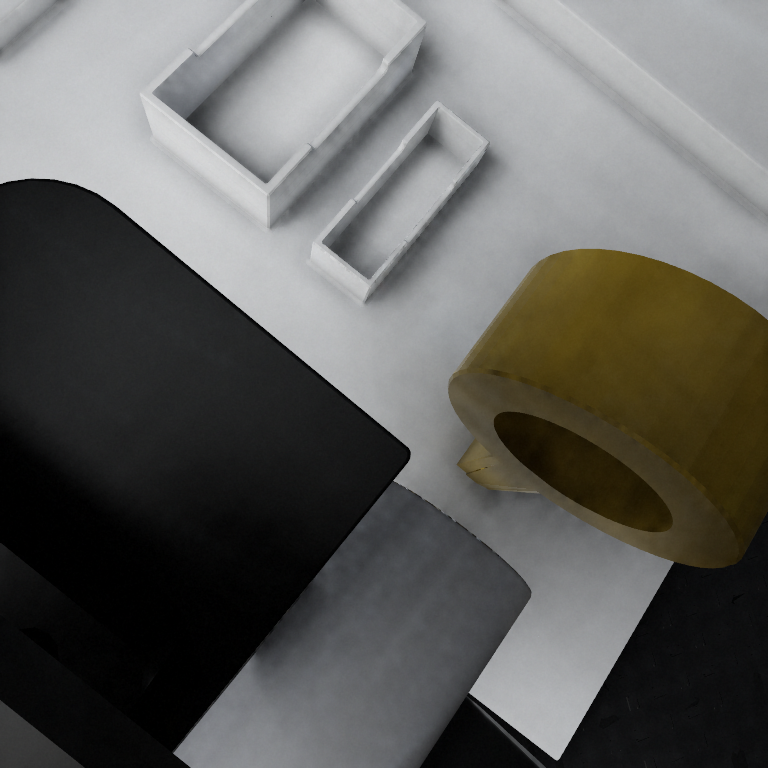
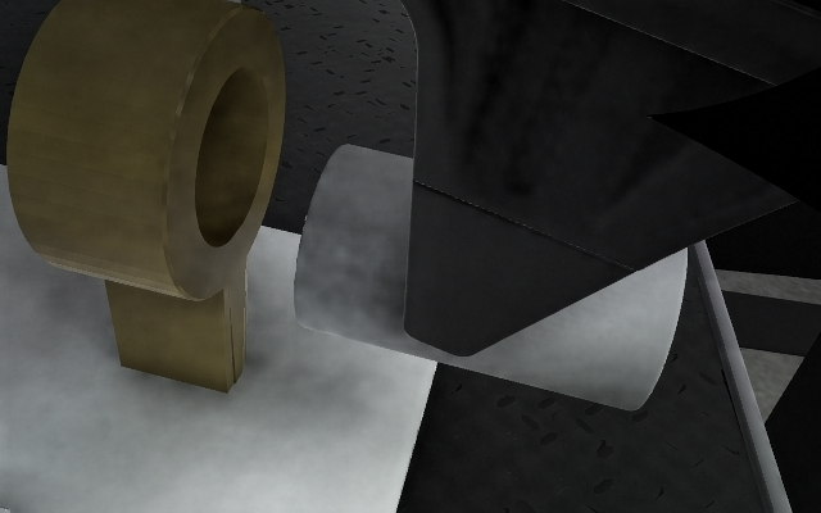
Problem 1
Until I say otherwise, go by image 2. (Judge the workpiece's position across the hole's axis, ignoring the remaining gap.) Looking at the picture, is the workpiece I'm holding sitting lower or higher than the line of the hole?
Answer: lower
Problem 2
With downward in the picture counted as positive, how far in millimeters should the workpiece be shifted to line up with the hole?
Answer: -10 mm
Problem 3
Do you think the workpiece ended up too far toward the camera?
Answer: Yes
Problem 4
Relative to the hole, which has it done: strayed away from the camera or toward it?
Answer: toward
